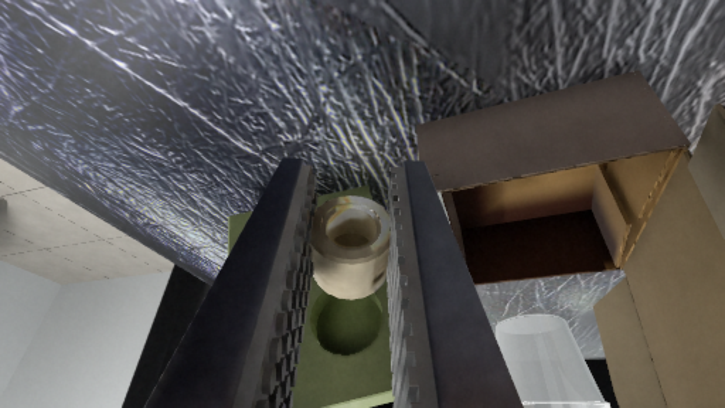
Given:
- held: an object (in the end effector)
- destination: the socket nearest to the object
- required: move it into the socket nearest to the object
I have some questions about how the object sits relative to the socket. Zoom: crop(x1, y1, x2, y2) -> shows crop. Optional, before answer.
crop(280, 210, 470, 400)
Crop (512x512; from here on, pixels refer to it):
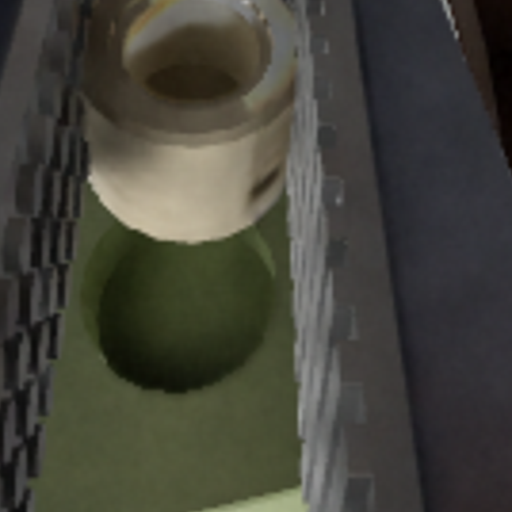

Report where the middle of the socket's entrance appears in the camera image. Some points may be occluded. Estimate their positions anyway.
(177, 287)

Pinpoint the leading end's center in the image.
(189, 153)

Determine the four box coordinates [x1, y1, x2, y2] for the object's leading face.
[86, 71, 290, 247]

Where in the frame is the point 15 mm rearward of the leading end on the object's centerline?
(190, 53)

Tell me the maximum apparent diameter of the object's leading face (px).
204 px

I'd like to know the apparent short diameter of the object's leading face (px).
175 px

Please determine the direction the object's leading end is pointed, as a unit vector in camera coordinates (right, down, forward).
[-0.03, 0.68, 0.74]

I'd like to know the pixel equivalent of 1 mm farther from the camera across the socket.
8.4

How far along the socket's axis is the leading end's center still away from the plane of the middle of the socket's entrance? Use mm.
30 mm

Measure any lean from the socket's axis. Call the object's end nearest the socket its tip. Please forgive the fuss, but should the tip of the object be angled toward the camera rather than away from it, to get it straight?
No

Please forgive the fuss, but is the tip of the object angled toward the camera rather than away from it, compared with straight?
Yes

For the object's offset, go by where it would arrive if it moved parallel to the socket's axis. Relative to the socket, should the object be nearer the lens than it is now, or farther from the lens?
Nearer

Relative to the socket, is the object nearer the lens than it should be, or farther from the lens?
Farther

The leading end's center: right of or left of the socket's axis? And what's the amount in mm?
Right, 6 mm

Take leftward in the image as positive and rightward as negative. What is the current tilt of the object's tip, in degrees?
9°

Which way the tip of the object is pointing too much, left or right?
It points too much to the left.
